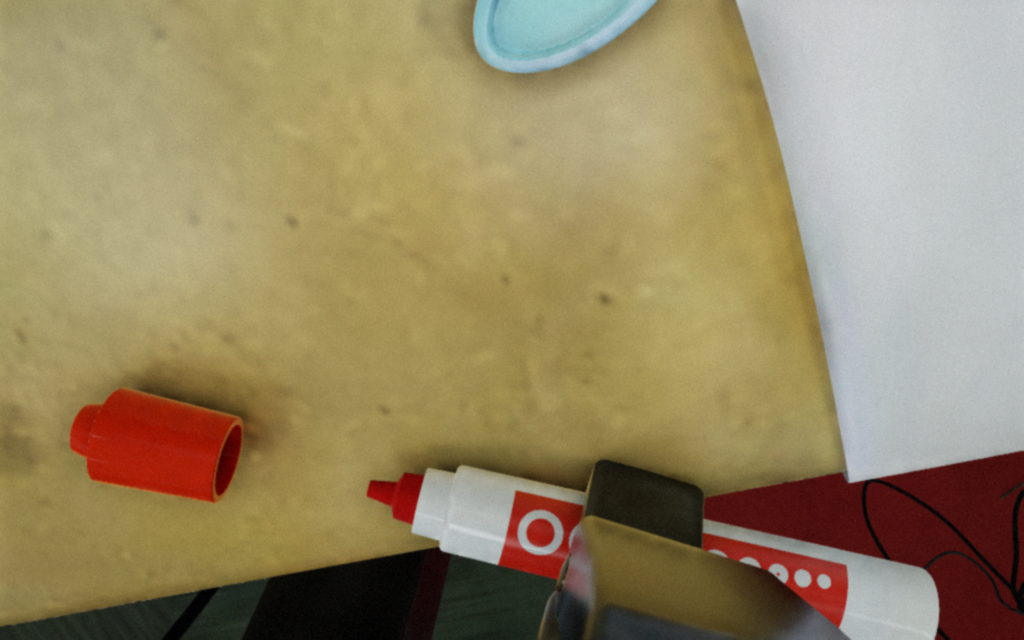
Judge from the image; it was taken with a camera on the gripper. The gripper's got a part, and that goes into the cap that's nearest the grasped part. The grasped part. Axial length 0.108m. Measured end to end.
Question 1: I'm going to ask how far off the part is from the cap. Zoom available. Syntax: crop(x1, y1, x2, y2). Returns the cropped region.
crop(130, 180, 590, 640)
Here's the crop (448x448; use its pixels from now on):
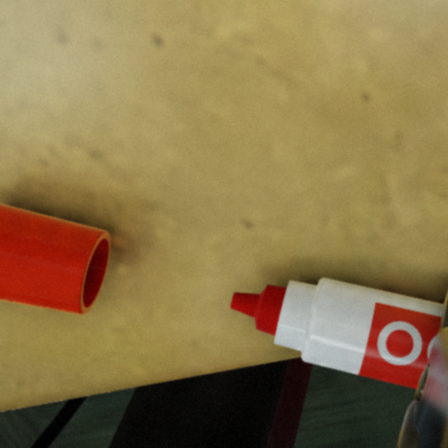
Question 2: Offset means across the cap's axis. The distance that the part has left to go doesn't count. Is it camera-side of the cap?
No.
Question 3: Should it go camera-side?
Yes.
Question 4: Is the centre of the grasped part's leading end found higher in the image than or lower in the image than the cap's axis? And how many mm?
higher, 0.4 mm
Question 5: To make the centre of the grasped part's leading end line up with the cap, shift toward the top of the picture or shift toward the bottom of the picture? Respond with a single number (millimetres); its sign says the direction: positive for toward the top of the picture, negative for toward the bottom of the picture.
-0.4
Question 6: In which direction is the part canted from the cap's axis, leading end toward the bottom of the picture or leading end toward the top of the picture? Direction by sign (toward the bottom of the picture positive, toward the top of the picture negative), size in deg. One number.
-1
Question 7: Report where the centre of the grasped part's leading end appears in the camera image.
(232, 300)
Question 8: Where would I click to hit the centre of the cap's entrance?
(96, 272)
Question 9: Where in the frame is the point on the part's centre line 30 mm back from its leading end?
(381, 334)
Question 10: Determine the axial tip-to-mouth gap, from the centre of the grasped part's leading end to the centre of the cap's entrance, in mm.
26.7 mm
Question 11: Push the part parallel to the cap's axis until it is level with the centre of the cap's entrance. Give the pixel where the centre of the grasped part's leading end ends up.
(99, 271)
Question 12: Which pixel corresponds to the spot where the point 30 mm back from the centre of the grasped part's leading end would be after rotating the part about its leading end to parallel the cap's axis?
(381, 332)
